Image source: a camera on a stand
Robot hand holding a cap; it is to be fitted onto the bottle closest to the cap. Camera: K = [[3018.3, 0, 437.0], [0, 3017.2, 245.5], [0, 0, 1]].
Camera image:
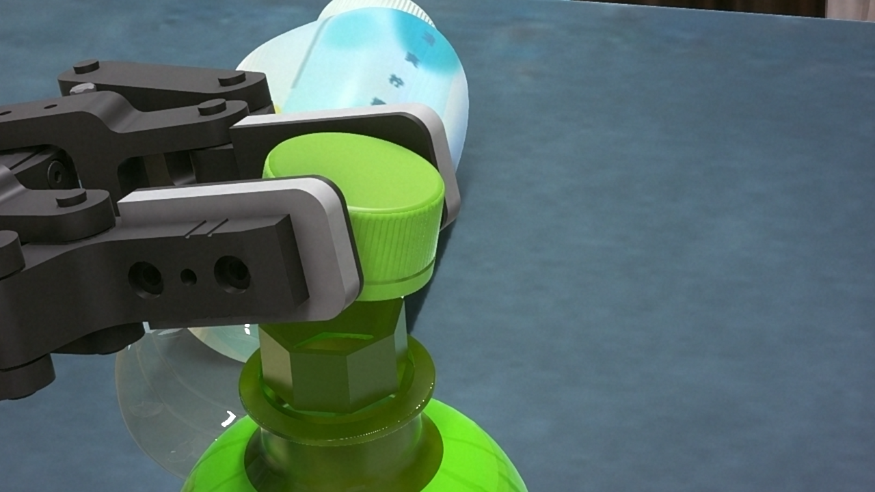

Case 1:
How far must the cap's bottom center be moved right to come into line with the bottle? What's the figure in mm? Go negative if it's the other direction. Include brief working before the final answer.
Bottom at [341, 256], bottle at [330, 312]
Gap along the axis ≈ 14.1 mm
Pushed straight on, it lands at [347, 325]
Its miss has a component of 15.6 px right
Scale that way ≈ 6.0 px/mm
Offset = 15.6 / 6.0 = 2.6 mm
So: -2.6

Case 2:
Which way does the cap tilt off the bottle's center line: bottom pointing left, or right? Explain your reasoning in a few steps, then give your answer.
Bottom at [341, 256]
10 mm back along its center line: [350, 202]
If it were straight, that would be at [337, 206]
The difference has a component of 13.8 px right
At about 6.18 px/mm, that's 13.8 / 6.18 = 2.2 mm
Its top leans asin(2.2 / 10) = 13° that way, so its bottom points left
So: left

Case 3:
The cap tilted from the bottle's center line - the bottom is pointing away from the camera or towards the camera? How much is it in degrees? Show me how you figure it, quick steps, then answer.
If it were straight, the cap would be seen about 55° from end-on
It's seen about 63° from end-on
Its top leans 63 - 55 = 8° away from the camera, so its bottom points towards the camera
So: 8 deg towards

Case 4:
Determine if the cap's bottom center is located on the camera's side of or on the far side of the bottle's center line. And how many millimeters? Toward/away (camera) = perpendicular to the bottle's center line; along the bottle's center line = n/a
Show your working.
Bottom at [341, 256], bottle at [330, 312]
Gap along the axis ≈ 14.1 mm
Pushed straight on, it lands at [347, 325]
Its miss has a component of 13.9 px towards the camera
Scale that way ≈ 3.57 px/mm
Offset = 13.9 / 3.57 = 3.9 mm
So: 3.9 mm to the camera's side
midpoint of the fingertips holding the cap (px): [357, 208]
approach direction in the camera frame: [0.05, 0.81, 0.58]
